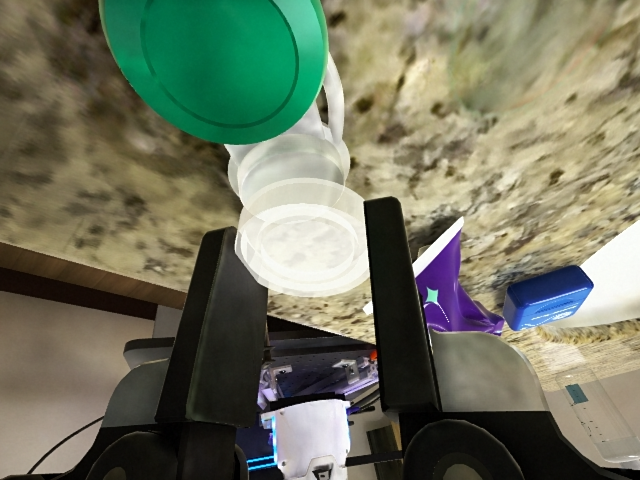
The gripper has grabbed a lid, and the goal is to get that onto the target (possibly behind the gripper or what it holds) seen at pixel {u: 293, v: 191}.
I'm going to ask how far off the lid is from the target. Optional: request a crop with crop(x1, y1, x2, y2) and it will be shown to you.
crop(180, 110, 380, 310)
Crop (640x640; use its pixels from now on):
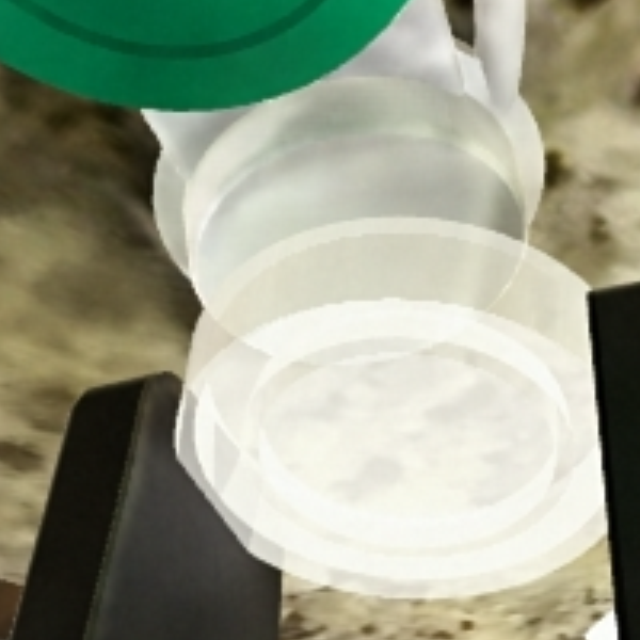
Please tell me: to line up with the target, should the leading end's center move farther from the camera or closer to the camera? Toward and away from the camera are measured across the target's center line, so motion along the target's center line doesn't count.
closer
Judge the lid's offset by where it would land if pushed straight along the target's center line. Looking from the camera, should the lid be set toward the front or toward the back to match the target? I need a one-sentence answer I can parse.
It should be set toward the front.
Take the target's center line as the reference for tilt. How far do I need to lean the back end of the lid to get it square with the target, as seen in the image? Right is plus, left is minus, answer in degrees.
11°
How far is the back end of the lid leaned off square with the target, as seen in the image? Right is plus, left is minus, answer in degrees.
-11°
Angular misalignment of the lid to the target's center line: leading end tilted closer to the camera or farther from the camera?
farther
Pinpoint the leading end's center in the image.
(412, 395)
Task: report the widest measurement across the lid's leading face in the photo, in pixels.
442 px
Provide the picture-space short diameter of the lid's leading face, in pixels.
311 px
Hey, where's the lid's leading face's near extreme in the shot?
(386, 212)
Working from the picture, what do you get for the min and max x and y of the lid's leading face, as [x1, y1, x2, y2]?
[191, 214, 633, 526]
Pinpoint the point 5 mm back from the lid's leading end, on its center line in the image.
(408, 447)
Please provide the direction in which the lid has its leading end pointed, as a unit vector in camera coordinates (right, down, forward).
[0.02, -0.73, 0.68]
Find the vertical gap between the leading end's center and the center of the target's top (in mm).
12.4 mm
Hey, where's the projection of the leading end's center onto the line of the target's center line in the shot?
(383, 380)
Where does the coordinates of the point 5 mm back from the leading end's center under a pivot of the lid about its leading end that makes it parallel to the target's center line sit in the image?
(422, 450)
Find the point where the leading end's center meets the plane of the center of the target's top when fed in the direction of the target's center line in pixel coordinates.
(389, 277)
